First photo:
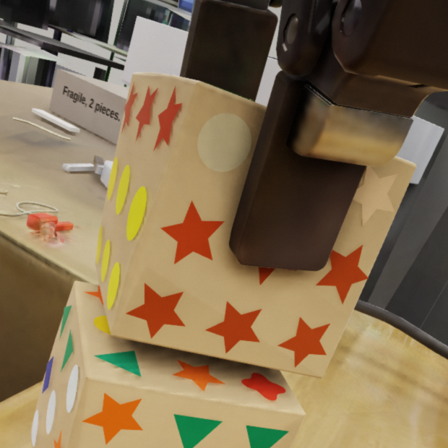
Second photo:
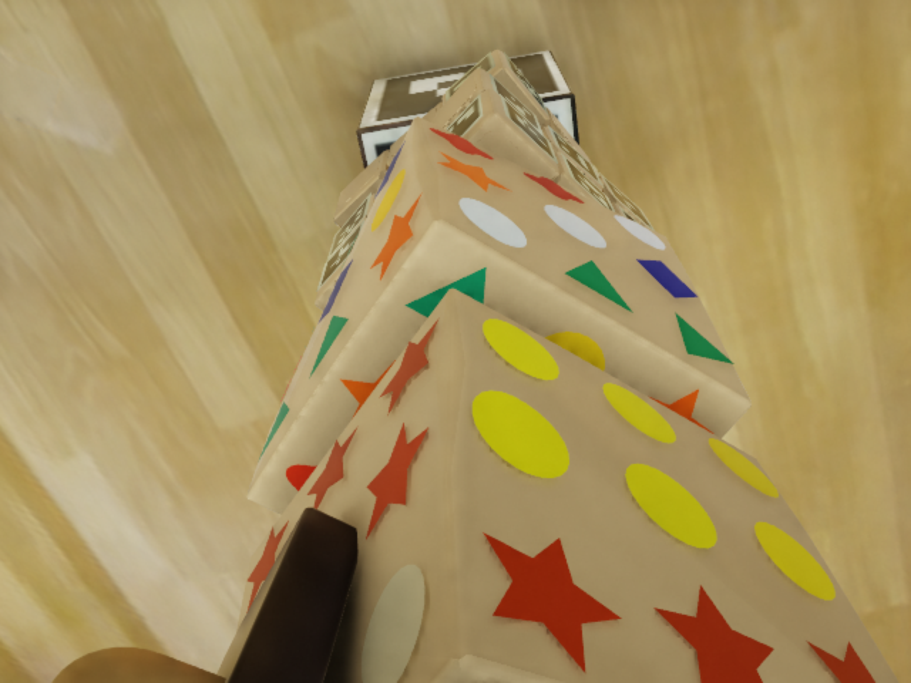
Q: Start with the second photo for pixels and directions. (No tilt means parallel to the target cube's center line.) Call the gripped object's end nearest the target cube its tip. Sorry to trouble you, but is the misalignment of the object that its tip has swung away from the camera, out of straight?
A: No
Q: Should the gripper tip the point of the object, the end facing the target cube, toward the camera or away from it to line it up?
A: Away from it
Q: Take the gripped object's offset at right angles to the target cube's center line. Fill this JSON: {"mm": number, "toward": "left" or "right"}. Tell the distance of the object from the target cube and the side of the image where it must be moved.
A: {"mm": 1, "toward": "left"}
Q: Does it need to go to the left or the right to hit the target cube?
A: left
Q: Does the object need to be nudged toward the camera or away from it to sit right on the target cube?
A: Toward it
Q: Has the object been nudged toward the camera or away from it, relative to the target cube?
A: Away from it
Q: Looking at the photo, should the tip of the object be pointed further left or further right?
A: It should be pointed further right.
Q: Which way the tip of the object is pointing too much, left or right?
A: It points too much to the left.
